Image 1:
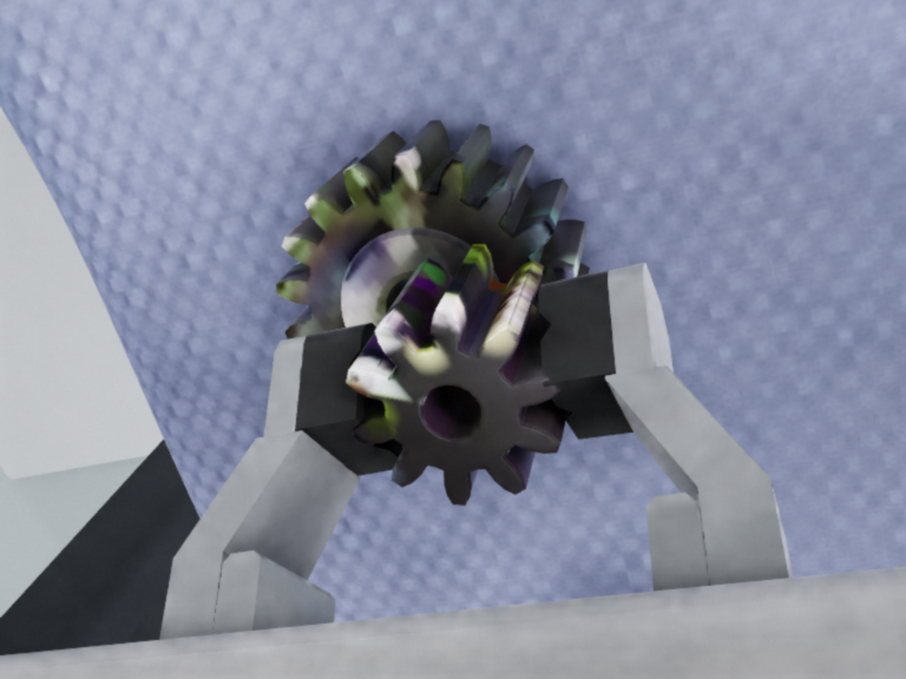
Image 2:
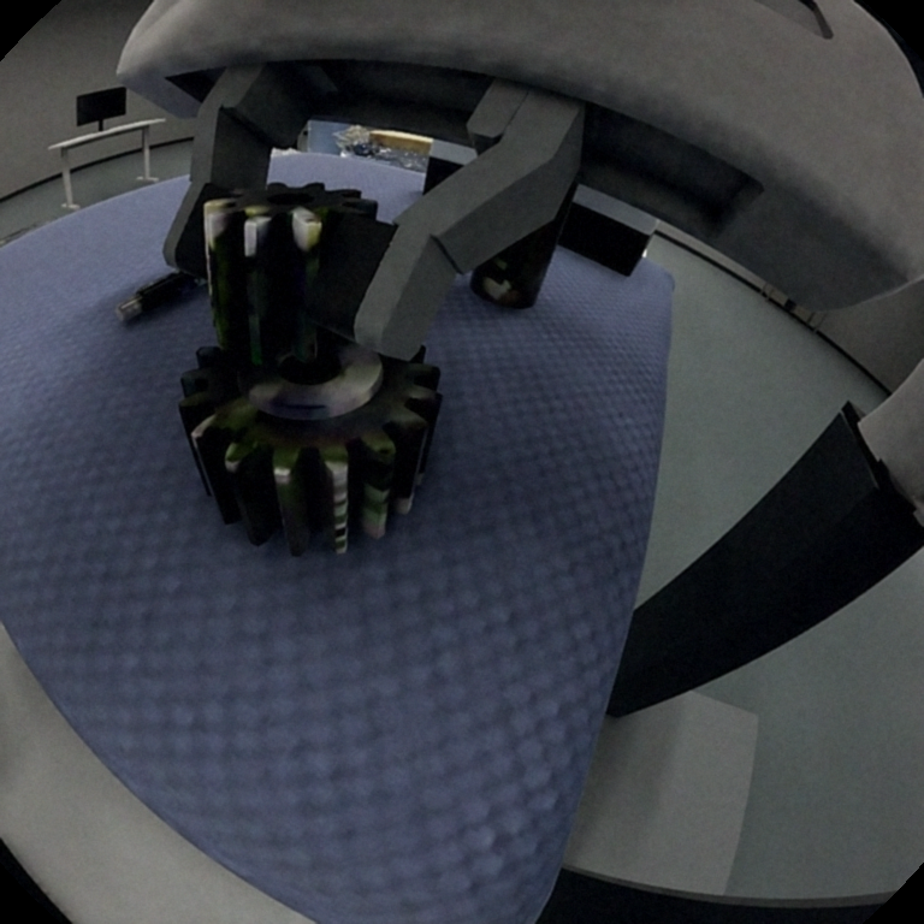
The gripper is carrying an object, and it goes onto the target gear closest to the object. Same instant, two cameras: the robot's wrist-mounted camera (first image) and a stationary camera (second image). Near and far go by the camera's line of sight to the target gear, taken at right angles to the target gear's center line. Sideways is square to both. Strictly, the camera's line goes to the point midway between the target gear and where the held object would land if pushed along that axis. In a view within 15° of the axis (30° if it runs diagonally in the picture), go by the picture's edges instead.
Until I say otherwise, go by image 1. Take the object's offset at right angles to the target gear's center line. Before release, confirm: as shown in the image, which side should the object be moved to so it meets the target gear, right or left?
Left

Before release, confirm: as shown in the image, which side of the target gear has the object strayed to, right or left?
Right
